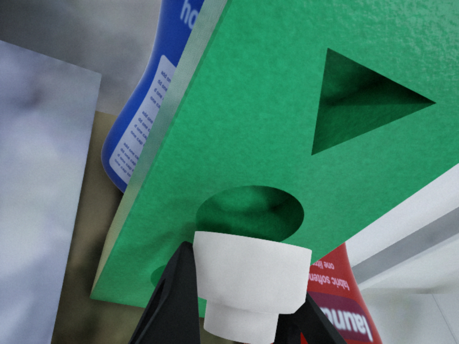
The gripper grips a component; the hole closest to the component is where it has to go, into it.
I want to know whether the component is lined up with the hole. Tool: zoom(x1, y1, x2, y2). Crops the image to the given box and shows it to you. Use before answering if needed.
zoom(140, 94, 390, 344)
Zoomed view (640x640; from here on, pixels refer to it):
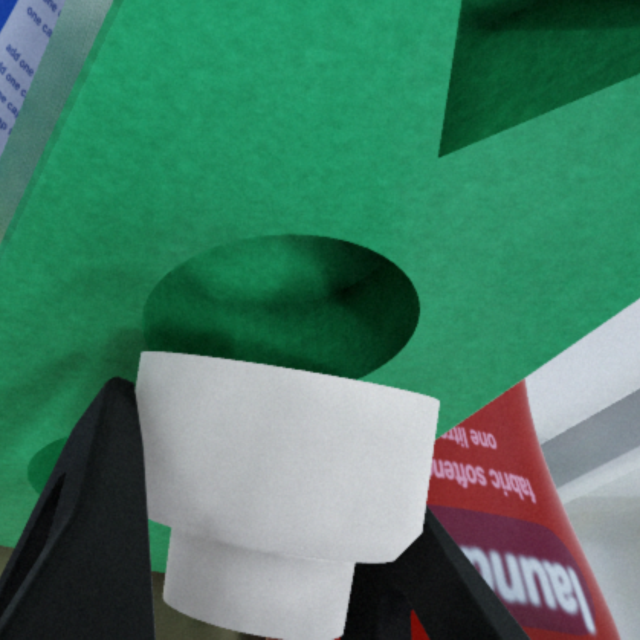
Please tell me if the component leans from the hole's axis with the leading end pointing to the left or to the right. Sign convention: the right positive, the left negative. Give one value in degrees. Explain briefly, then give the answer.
Leading end at (286, 376)
30 mm back along its center line: (254, 587)
If it were straight, that would be at (296, 582)
The difference has a component of 43.7 px to the left
At about 7.36 px/mm, that's 43.7 / 7.36 = 5.9 mm
Its back end leans asin(5.9 / 30) = 11° that way, so its leading end points to the right
=> 11
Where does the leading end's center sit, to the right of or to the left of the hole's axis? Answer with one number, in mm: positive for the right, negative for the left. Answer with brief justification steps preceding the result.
Leading end at (286, 376), hole at (279, 325)
Gap along the axis ≈ 13.6 mm
Pushed straight in, it lands at (283, 302)
Its miss has a component of 5.4 px to the right
Scale that way ≈ 6.09 px/mm
Offset = 5.4 / 6.09 = 0.9 mm
=> 0.9
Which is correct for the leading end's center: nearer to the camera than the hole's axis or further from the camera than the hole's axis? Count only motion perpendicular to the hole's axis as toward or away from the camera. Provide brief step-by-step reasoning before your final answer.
Leading end at (286, 376), hole at (279, 325)
Gap along the axis ≈ 13.6 mm
Pushed straight in, it lands at (283, 302)
Its miss has a component of 22.5 px nearer to the camera
Scale that way ≈ 3.45 px/mm
Offset = 22.5 / 3.45 = 6.5 mm
=> Nearer
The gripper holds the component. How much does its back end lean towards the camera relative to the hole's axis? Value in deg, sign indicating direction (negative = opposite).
-27
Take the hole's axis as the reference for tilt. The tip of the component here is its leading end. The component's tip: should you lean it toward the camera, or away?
away
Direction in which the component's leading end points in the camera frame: [0.17, -0.96, 0.24]
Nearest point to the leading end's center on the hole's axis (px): (282, 398)
